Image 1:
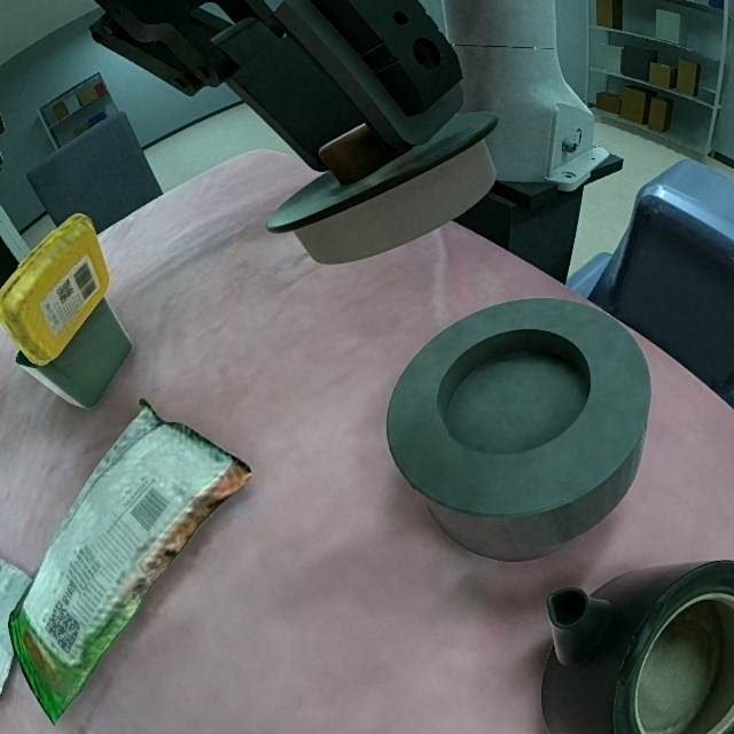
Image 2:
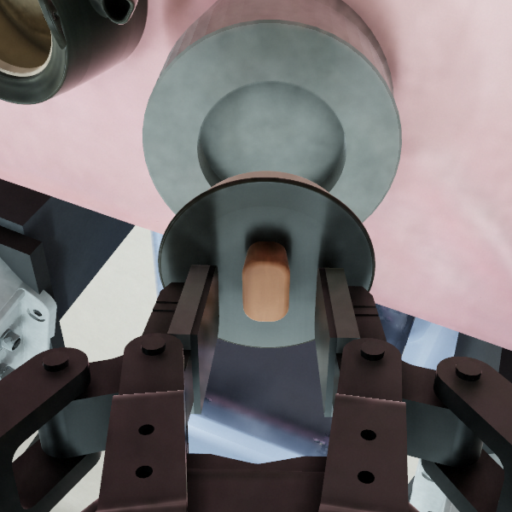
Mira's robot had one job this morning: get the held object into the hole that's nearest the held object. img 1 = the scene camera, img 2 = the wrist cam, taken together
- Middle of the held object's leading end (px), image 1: (400, 207)
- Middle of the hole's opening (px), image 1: (511, 383)
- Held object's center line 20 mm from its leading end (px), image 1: (362, 137)
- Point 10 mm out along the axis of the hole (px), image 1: (505, 366)
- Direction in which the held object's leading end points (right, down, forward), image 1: [0.46, 0.68, 0.57]
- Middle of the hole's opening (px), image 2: (271, 153)
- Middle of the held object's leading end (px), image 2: (267, 244)
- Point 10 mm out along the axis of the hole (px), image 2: (271, 165)
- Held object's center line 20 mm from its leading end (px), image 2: (266, 288)
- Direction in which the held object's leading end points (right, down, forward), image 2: [0.01, -0.63, 0.78]
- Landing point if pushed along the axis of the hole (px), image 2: (273, 125)
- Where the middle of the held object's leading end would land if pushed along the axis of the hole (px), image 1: (490, 406)
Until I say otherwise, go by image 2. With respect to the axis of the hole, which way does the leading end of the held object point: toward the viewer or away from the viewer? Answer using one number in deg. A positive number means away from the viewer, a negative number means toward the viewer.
-0.4
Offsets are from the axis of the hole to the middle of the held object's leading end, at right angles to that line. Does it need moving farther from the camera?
Yes.
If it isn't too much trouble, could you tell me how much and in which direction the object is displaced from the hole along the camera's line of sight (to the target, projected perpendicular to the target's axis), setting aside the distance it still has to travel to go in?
12.5 mm toward the camera
